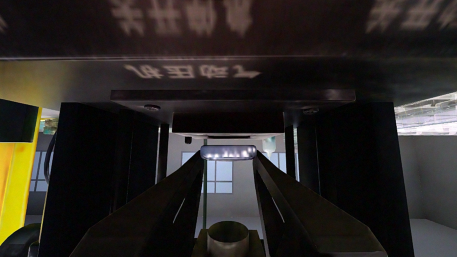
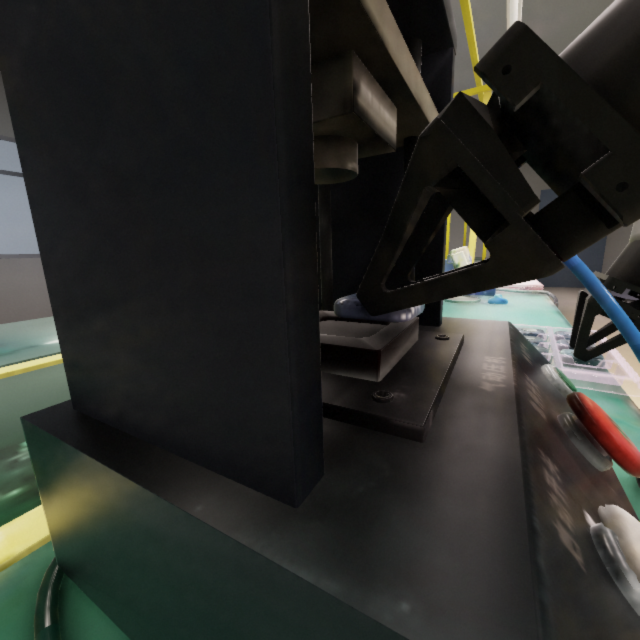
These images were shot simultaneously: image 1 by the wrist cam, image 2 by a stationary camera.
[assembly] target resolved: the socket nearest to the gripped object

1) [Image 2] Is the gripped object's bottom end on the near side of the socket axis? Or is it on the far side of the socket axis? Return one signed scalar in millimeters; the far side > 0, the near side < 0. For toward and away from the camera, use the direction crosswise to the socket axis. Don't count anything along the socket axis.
-8.9
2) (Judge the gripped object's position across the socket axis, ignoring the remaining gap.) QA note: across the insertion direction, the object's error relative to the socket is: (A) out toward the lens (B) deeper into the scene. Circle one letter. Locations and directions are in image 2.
A
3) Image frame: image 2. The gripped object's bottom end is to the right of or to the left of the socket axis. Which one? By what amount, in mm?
right, 21.9 mm
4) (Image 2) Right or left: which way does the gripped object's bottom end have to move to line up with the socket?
left
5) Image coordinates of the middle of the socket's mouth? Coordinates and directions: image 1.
(228, 137)
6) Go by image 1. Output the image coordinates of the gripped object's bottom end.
(227, 145)
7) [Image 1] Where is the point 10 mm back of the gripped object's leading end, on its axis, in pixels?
(227, 158)
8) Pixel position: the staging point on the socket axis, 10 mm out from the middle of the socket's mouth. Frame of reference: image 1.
(228, 147)
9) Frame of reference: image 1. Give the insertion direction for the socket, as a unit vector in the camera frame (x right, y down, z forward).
[0.01, -0.99, 0.13]
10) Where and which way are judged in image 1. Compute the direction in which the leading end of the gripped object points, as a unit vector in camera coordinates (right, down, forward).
[0.00, -0.99, 0.13]
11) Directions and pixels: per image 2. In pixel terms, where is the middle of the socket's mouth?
(341, 324)
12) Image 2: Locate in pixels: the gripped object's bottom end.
(378, 314)
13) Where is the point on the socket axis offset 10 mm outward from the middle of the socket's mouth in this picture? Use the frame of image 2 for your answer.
(341, 308)
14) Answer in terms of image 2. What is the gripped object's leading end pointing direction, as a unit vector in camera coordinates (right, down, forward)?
[0.04, 0.98, 0.21]
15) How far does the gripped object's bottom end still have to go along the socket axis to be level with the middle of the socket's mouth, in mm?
8.4 mm
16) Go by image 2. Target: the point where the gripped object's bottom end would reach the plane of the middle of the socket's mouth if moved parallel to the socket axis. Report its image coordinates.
(378, 328)
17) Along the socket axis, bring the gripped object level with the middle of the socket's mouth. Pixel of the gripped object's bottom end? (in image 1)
(228, 134)
